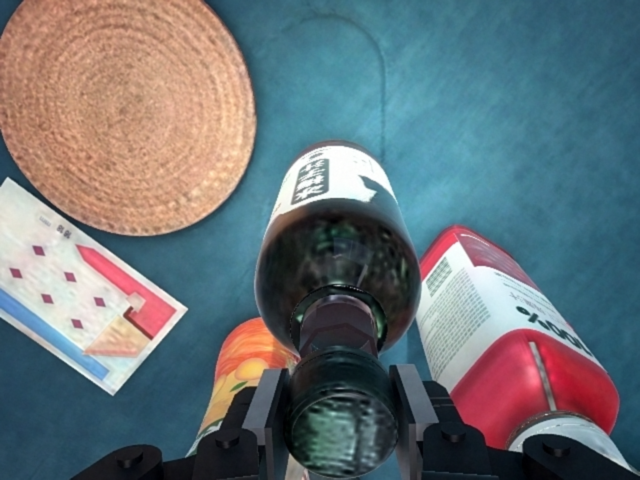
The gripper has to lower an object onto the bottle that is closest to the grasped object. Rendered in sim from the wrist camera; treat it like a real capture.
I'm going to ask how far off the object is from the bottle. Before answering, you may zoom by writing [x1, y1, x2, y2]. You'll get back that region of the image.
[220, 270, 410, 460]
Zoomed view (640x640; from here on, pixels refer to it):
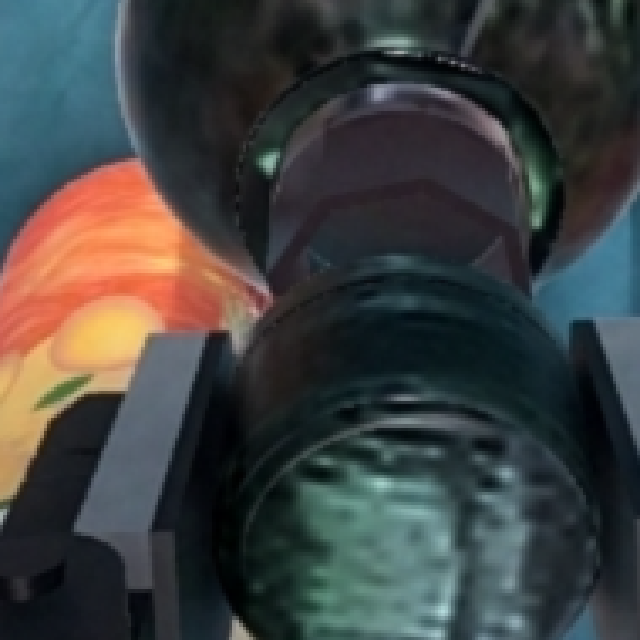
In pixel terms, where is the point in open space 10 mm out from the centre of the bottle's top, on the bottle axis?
(402, 364)
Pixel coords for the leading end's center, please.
(402, 405)
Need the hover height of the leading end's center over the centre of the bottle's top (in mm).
11.0 mm
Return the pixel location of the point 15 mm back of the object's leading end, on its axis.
(407, 528)
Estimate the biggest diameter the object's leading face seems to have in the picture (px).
353 px
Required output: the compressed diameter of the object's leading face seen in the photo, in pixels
294 px
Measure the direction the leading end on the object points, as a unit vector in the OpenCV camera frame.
[0.01, -0.35, 0.94]
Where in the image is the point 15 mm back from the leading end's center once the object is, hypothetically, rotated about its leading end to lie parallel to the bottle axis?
(406, 527)
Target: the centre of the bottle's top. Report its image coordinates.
(401, 297)
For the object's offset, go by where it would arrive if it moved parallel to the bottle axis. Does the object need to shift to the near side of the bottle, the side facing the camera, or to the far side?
near
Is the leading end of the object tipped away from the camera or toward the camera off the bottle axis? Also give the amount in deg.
Toward, 0.3°
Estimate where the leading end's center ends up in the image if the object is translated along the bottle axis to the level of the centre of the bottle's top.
(400, 329)
